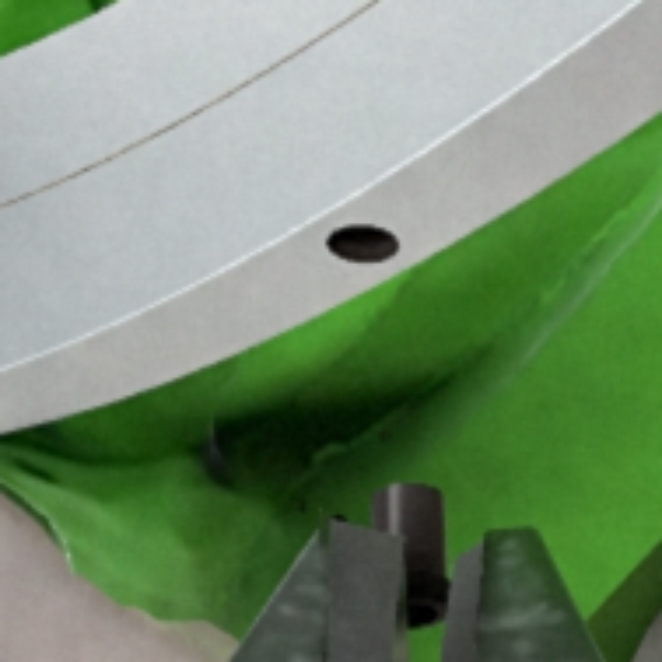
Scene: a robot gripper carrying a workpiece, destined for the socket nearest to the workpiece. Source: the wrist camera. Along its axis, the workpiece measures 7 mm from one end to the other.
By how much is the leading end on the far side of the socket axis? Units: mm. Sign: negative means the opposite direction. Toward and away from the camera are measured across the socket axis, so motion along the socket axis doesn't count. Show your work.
Leading end at (407, 499), socket at (363, 244)
Gap along the axis ≈ 16.0 mm
Pushed straight in, it lands at (419, 259)
Its miss has a component of 12.3 px further from the camera
Scale that way ≈ 8.65 px/mm
Offset = 12.3 / 8.65 = 1.4 mm
Answer: 1.4
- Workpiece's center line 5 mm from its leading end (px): (410, 580)
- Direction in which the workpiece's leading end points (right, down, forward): [-0.04, -0.81, 0.59]
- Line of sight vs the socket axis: 58 deg
